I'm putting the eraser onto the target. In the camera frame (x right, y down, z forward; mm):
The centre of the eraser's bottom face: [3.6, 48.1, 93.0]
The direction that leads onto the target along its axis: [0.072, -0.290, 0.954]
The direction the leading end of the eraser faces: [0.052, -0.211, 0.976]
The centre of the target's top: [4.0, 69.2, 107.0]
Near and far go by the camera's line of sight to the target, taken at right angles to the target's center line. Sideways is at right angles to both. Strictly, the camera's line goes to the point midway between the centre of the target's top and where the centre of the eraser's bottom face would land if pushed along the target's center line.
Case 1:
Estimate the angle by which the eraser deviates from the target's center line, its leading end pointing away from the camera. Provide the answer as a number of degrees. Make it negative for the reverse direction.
5
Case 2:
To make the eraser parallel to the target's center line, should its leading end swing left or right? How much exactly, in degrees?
1° right
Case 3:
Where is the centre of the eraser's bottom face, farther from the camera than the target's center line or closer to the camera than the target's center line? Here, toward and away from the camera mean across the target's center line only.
Closer
